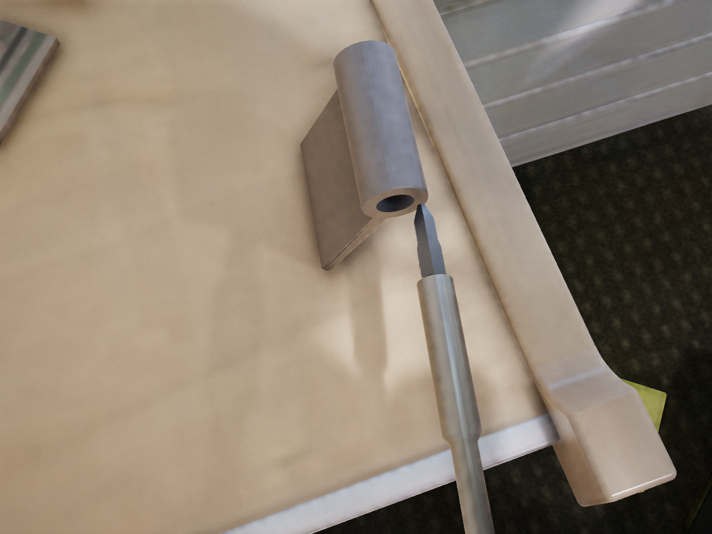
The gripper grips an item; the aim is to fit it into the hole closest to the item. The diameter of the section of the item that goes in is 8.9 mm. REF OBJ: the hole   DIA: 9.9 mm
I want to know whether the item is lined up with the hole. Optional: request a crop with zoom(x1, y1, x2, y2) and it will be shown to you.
zoom(380, 190, 530, 340)
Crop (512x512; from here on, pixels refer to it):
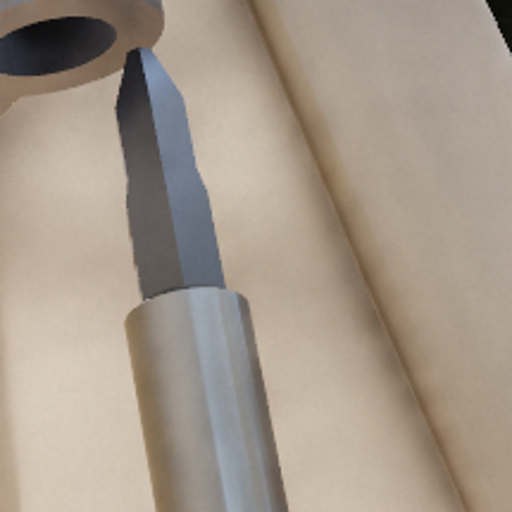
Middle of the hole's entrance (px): (51, 47)
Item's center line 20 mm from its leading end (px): (182, 294)
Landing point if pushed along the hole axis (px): (134, 31)
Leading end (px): (139, 53)

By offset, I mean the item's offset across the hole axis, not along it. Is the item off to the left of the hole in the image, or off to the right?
It's off to the right.

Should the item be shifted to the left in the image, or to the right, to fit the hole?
It should be shifted to the left.

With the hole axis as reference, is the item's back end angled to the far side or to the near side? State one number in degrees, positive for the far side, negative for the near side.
-6

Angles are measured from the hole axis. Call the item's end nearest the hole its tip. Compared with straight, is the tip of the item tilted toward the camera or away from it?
The tip is tilted 6° away from the camera.
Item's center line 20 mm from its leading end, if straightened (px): (196, 303)
